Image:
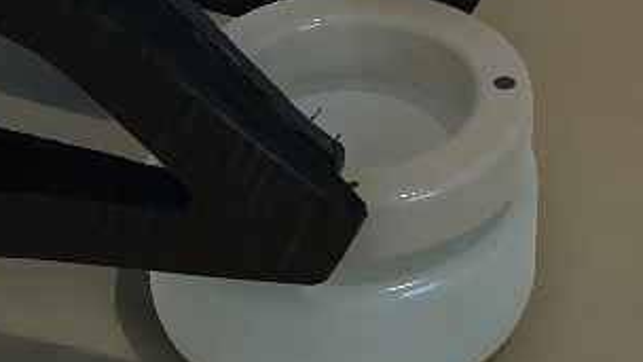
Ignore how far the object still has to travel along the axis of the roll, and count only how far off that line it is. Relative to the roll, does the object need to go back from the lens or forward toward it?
Back from the lens, 0.7 mm.
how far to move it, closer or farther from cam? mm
farther, 0.7 mm
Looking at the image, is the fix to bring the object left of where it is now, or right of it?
The fix is to bring it left.
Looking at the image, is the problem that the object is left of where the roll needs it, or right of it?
It's right of it.
